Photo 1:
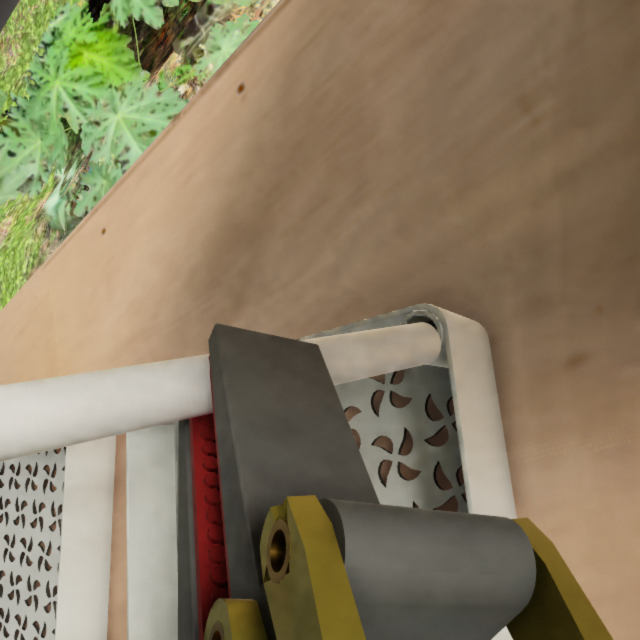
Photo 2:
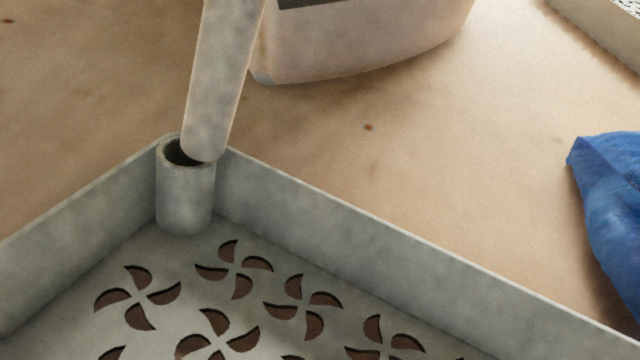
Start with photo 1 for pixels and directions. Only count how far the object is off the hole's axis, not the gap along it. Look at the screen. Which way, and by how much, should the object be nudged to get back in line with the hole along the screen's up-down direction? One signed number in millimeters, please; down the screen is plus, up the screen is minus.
-2 mm

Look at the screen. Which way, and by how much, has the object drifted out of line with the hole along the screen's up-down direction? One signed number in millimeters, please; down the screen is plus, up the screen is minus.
+2 mm

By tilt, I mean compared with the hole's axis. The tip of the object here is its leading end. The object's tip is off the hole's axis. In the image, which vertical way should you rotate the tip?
Down

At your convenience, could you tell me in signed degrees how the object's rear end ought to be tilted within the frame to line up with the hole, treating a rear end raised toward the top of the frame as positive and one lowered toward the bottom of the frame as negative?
+13°

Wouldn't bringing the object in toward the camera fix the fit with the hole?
No

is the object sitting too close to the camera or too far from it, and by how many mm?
too close to the camera, 4 mm

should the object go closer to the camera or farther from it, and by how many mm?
farther from the camera, 4 mm

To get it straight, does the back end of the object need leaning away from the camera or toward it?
Toward the camera
